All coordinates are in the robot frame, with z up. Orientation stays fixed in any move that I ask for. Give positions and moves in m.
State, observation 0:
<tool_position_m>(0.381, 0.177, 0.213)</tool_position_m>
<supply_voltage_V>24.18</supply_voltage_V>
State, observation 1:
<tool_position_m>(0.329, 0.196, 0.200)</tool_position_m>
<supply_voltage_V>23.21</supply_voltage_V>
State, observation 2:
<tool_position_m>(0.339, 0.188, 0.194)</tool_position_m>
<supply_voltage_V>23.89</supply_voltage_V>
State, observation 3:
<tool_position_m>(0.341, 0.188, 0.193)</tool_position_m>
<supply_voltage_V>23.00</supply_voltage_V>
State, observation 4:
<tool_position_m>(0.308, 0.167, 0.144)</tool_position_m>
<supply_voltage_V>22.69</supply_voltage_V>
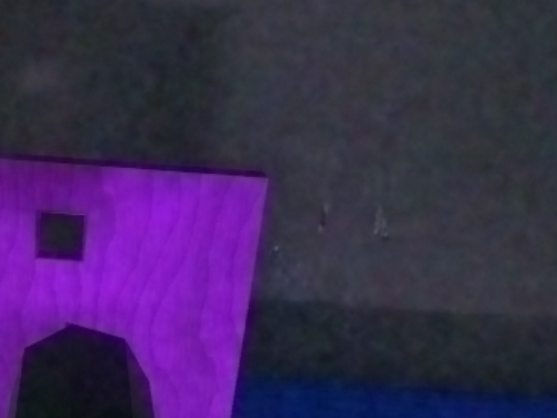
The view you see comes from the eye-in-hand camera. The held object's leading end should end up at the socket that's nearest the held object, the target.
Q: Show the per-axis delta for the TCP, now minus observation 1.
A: (-0.021, -0.029, -0.056)

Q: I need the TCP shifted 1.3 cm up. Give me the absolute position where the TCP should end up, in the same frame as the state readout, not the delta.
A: (0.308, 0.167, 0.157)
